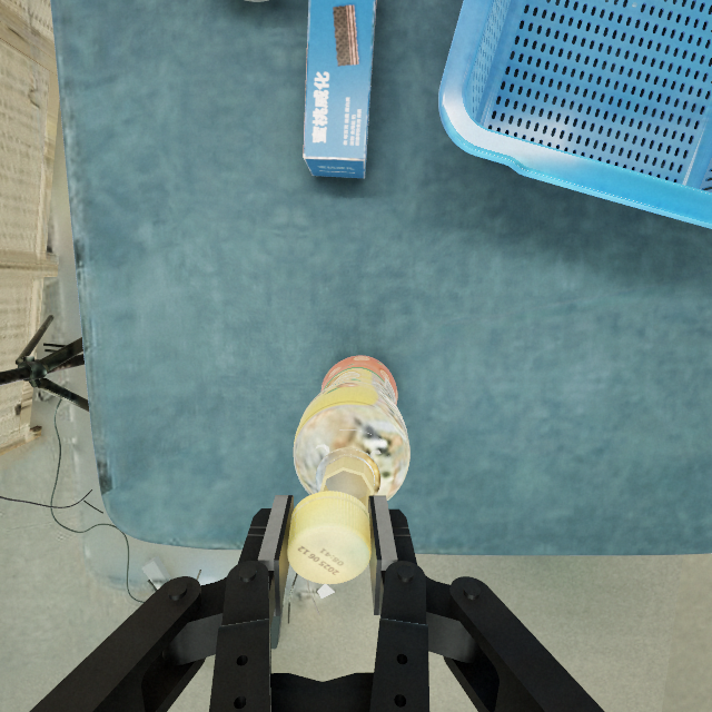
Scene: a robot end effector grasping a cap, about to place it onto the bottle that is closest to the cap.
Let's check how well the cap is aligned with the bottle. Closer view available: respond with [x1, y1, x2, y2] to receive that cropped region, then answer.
[260, 420, 430, 590]
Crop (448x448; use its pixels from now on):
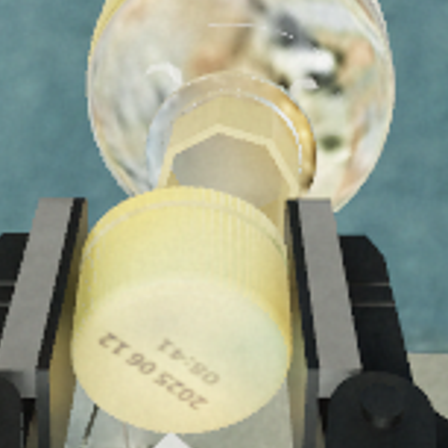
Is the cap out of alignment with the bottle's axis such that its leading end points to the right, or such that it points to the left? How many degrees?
6° left
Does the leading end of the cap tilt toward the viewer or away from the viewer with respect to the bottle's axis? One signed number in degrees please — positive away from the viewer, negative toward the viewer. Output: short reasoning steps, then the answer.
If it were straight, the cap would be seen about 30° from end-on
It's seen about 46° from end-on
Its back end leans 46 - 30 = 16° away from the viewer, so its leading end points toward the viewer
So: -16
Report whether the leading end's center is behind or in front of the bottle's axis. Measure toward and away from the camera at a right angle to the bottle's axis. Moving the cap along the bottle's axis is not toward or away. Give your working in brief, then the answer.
Leading end at (185,266), bottle at (226,194)
Gap along the axis ≈ 28.0 mm
Pushed straight on, it lands at (201,179)
Its miss has a component of 10.1 px toward the viewer
Scale that way ≈ 5.46 px/mm
Offset = 10.1 / 5.46 = 1.8 mm
So: in front
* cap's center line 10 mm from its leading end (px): (182,321)
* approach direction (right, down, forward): [0.04, -0.15, 0.99]
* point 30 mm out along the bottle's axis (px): (212,290)
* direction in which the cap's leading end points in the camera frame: [-0.02, -0.42, 0.91]
